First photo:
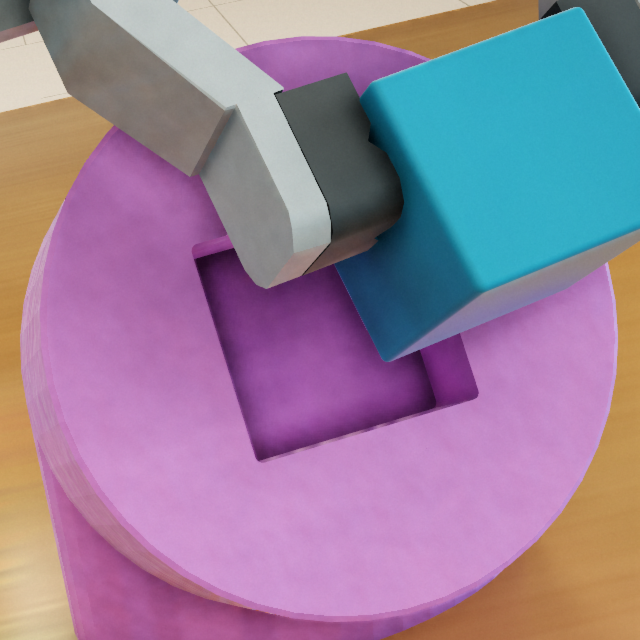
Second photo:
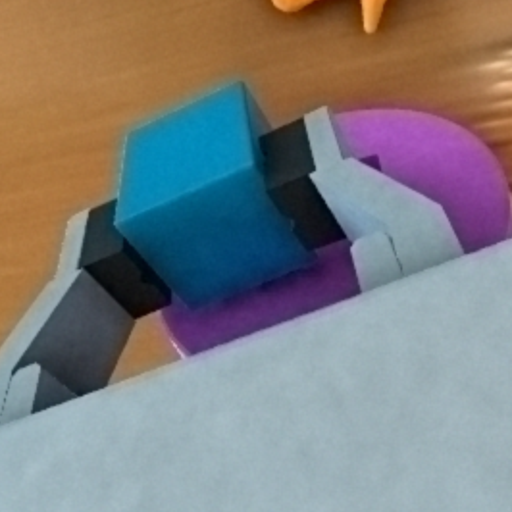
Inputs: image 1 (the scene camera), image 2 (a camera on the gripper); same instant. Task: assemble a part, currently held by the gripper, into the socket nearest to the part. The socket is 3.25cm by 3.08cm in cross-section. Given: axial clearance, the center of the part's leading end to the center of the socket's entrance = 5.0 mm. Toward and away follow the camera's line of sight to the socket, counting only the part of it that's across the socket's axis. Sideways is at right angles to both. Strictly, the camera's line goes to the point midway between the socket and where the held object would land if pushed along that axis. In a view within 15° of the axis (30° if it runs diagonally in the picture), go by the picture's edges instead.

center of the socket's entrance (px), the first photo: (335, 321)
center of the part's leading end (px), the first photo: (429, 236)
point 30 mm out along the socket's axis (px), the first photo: (425, 280)
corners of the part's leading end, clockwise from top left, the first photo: (291, 184), (474, 115), (568, 289), (382, 365)
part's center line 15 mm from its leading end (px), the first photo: (479, 191)
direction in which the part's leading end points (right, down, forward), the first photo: [-0.09, 0.25, 0.96]
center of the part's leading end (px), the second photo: (248, 236)
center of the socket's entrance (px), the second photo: (316, 214)
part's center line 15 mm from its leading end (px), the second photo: (215, 191)
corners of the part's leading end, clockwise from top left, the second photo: (189, 215), (298, 168), (320, 262), (190, 314)
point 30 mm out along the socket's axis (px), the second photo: (264, 105)
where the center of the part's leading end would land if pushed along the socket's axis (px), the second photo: (257, 253)
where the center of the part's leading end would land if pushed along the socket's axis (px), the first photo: (414, 244)

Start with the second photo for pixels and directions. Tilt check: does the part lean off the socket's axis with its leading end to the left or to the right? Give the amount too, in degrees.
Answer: right, 6 degrees

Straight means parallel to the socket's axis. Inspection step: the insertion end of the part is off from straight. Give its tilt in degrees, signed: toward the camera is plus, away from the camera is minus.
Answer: -7°

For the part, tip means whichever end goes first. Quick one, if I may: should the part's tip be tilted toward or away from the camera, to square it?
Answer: Toward

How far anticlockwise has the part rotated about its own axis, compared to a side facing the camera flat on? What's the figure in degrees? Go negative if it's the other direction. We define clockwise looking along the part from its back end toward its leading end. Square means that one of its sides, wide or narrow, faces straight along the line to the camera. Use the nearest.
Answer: -22

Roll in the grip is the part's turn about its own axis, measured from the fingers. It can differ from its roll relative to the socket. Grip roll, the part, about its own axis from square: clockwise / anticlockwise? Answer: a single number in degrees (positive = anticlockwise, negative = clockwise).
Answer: 1

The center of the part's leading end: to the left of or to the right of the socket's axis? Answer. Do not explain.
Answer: left

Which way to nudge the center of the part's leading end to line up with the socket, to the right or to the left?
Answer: right

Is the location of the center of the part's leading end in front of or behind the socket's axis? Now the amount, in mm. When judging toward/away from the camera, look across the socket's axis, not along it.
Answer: in front, 2.3 mm

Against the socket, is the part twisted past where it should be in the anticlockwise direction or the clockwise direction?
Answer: anticlockwise

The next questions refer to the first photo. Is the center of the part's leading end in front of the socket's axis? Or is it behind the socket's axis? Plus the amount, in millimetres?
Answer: behind, 15.0 mm

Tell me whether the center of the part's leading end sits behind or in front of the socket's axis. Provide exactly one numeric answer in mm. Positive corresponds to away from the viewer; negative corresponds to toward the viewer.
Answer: 15.0

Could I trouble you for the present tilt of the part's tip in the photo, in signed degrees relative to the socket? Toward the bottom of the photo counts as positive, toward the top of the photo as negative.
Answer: +8°

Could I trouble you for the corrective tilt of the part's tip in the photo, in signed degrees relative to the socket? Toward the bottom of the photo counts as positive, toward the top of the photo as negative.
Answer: -8°
